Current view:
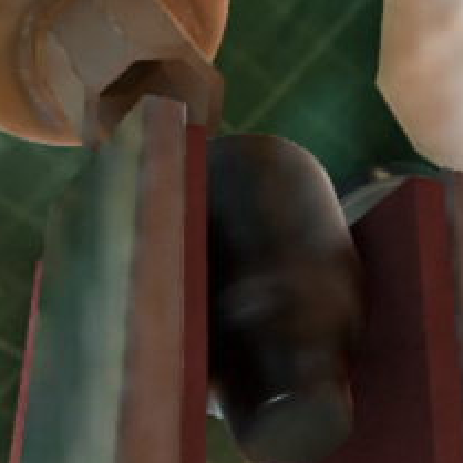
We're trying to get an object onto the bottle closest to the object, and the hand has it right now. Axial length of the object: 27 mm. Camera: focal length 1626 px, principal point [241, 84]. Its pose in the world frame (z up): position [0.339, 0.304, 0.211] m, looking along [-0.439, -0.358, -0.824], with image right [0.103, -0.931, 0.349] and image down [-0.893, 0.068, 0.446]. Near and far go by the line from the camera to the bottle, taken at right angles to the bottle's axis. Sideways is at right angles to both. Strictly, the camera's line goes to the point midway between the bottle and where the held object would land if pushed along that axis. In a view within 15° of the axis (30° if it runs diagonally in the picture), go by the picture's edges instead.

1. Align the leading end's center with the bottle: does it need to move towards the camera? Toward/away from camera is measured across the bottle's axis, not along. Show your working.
Leading end at [230, 213], bottle at [153, 111]
Gap along the axis ≈ 11.6 mm
Pushed straight on, it lands at [189, 153]
Its miss has a component of 54.4 px away from the camera
Scale that way ≈ 8.52 px/mm
Offset = 54.4 / 8.52 = 6.4 mm
=> Yes

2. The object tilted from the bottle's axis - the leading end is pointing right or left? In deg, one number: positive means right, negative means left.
+12

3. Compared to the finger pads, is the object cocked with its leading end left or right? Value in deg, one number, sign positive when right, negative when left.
0

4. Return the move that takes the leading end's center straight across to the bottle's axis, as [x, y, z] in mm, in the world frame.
[4.9, 4.1, 0.0]

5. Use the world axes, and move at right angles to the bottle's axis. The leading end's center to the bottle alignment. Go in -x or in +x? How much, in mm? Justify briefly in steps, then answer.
Move right ≈ -0.6 mm, along [0.56, -0.83, 0.00]
Move away from the camera ≈ -6.4 mm, along [-0.83, -0.56, 0.00]
x: -0.6 × 0.56 + -6.4 × -0.83 = 5.0 mm
=> +x, 5.0 mm

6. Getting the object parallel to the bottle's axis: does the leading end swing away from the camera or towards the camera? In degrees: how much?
Away, 3°

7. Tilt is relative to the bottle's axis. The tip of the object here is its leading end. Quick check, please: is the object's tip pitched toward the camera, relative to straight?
Yes

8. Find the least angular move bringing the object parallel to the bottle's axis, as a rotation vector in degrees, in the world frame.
[8, 9, 0]

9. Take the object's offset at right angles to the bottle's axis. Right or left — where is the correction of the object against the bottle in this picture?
Left

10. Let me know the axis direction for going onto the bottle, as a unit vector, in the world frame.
[0.00, 0.00, -1.00]
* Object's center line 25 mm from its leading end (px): [290, 416]
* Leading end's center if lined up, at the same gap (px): [193, 171]
